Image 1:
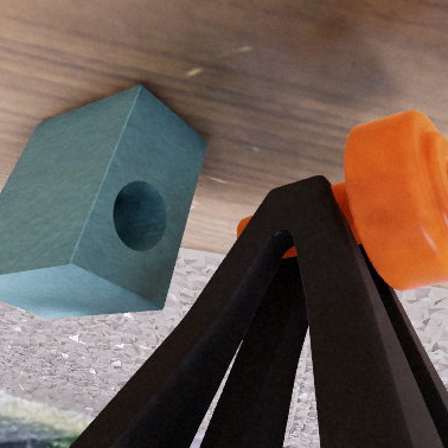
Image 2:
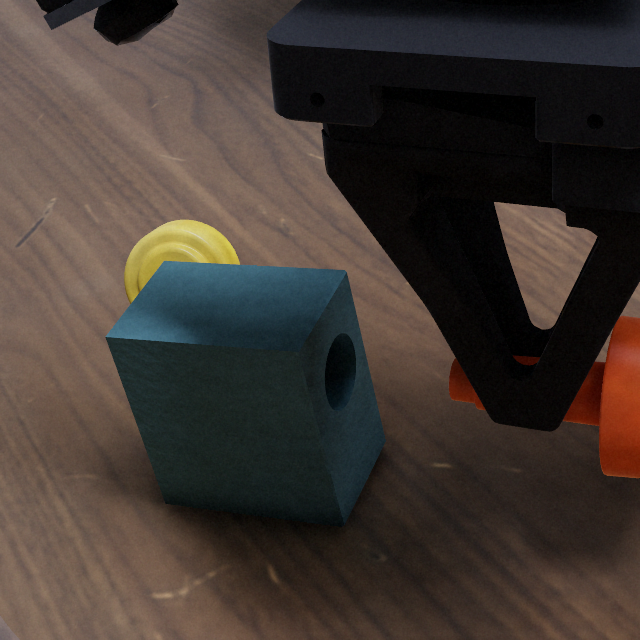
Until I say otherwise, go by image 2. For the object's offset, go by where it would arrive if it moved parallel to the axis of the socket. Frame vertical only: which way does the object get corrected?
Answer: Toward the bottom

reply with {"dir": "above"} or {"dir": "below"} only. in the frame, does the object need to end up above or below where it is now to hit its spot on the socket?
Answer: {"dir": "below"}

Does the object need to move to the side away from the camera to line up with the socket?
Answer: Yes

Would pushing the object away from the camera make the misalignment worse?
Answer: No

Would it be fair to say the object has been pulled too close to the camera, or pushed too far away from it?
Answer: pulled

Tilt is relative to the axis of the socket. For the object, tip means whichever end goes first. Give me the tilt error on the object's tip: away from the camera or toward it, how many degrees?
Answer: Toward the camera, 4.0°

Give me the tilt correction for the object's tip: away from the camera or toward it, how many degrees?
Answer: Away from the camera, 4.0°
